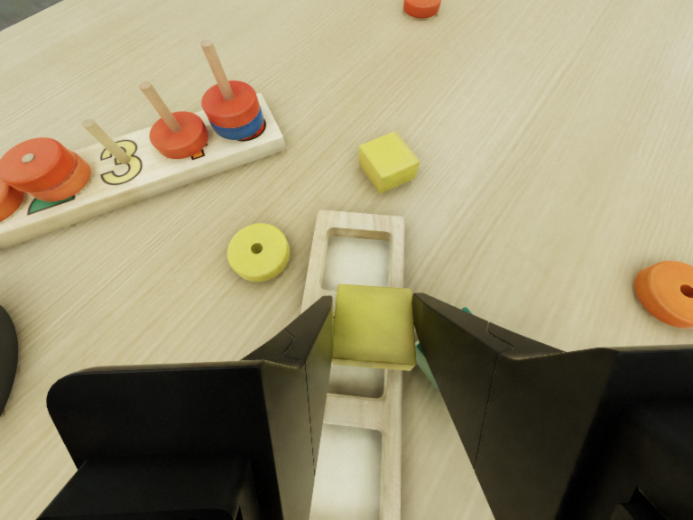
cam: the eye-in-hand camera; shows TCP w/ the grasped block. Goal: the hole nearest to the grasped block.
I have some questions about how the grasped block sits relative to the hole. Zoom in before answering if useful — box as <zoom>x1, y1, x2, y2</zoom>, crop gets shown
<zoom>270, 210, 520, 460</zoom>
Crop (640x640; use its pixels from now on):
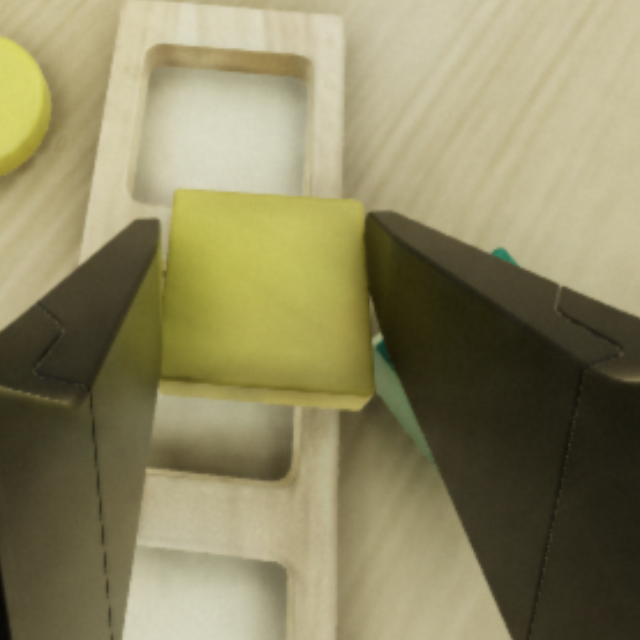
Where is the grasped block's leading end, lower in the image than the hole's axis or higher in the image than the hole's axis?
Higher
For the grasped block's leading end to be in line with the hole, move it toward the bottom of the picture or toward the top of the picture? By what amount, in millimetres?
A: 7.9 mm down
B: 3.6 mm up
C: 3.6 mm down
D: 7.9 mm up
A
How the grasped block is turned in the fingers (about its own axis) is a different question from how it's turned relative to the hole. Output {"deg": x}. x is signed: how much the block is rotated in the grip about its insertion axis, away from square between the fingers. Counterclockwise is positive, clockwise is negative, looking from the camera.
{"deg": -6.5}
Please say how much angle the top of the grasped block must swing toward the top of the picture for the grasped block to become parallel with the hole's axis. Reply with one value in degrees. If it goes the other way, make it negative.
-11.0
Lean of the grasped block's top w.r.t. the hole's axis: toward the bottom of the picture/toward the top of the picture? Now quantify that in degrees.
Up, 11.0 deg
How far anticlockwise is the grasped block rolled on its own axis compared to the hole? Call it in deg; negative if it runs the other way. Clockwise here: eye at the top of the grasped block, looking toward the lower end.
1.7
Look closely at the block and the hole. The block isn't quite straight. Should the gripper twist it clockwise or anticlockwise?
clockwise
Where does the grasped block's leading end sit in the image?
[261, 305]
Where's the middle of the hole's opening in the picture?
[201, 364]
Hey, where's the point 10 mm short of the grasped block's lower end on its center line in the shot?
[266, 283]
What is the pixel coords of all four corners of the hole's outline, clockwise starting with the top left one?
[114, 253], [308, 273], [299, 491], [82, 466]
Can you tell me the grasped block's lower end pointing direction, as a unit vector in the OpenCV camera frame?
[-0.01, 0.56, 0.83]
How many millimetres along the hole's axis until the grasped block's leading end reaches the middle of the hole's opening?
Unclear from nearly end-on: roughly 21 to 36 mm. A look from the side would settle it.
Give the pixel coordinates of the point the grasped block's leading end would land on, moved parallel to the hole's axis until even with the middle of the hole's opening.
[252, 322]
